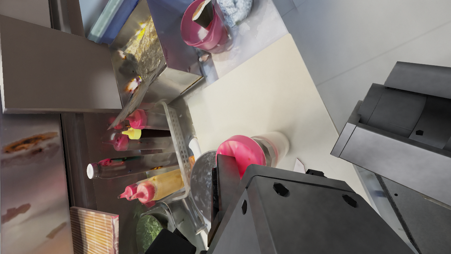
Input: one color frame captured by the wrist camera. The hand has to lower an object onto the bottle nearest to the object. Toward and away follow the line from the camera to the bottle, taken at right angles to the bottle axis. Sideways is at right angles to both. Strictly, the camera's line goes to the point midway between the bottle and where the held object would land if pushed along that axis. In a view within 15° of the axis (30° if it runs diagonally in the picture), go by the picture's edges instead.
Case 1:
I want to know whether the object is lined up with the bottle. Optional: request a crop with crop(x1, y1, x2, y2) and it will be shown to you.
crop(200, 110, 300, 210)
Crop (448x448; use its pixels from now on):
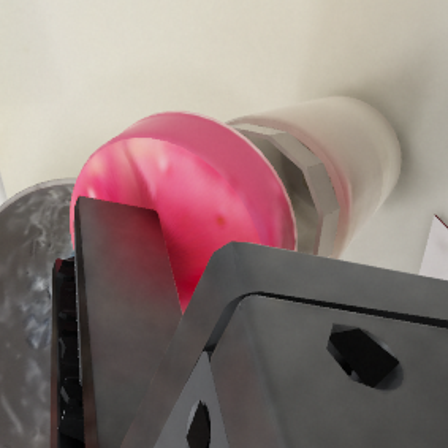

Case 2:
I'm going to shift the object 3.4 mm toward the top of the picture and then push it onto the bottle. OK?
No. That move goes the wrong way. Swing the object's rear end 10 degrees toward the top of the picture and 9 degrees toward the viewer, pivoting on its leading end. Shift the object 3.4 mm toward the bottom of the picture. Then slide it straight on.
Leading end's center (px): (191, 218)
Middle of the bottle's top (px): (233, 216)
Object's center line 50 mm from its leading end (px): (78, 299)
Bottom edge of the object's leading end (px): (241, 322)
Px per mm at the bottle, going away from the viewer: 3.0
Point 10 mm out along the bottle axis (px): (220, 221)
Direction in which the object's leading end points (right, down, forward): [0.58, -0.20, 0.79]
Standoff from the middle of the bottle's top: 26.9 mm
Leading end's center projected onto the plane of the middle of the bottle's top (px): (230, 205)
